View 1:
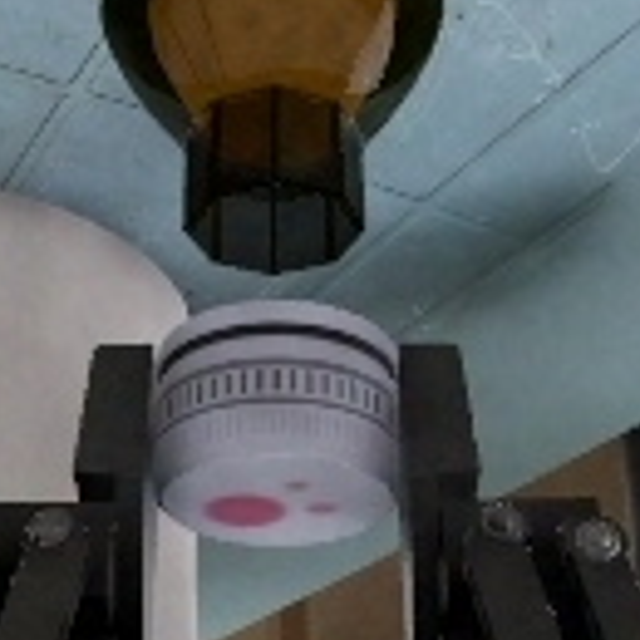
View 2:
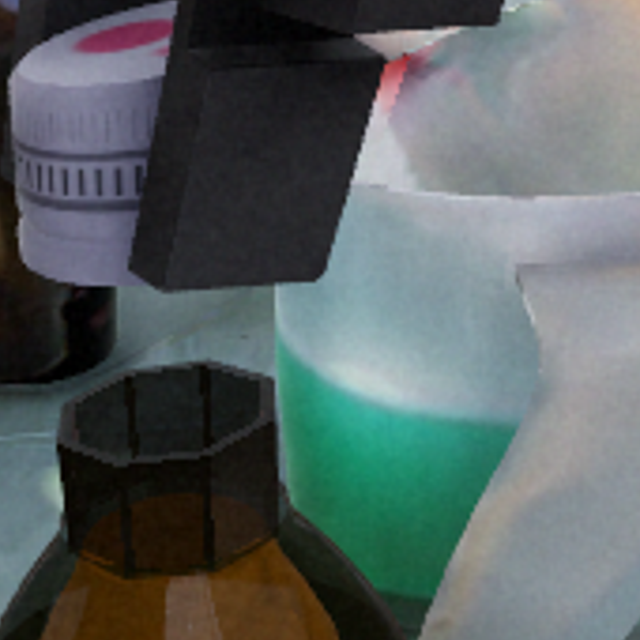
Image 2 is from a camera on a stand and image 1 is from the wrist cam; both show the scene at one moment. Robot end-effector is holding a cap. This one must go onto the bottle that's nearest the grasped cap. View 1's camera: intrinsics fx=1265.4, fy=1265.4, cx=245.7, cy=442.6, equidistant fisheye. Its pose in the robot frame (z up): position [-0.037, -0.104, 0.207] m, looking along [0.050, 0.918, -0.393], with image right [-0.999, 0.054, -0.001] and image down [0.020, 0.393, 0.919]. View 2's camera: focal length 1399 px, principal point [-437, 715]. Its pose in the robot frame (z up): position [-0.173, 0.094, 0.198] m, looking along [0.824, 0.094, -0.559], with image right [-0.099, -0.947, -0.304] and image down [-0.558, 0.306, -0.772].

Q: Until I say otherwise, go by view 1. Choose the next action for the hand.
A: Swing the cap's back end 2° farther from the camera, pivoting on its leading end. Shift the cap 2 mm farther from the camera. Then push it straight on.
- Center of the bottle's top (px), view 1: [274, 228]
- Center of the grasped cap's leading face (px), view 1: [277, 363]
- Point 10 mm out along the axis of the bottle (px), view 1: [275, 295]
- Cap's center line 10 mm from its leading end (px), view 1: [277, 437]
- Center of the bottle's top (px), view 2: [165, 410]
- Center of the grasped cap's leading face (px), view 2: [169, 227]
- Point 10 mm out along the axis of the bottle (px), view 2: [159, 326]
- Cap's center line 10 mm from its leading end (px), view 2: [166, 127]
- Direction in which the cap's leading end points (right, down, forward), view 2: [0.27, 0.79, 0.56]
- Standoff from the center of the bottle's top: 20 mm
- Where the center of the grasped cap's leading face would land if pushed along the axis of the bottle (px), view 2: [180, 405]
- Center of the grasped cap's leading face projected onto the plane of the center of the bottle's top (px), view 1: [275, 221]
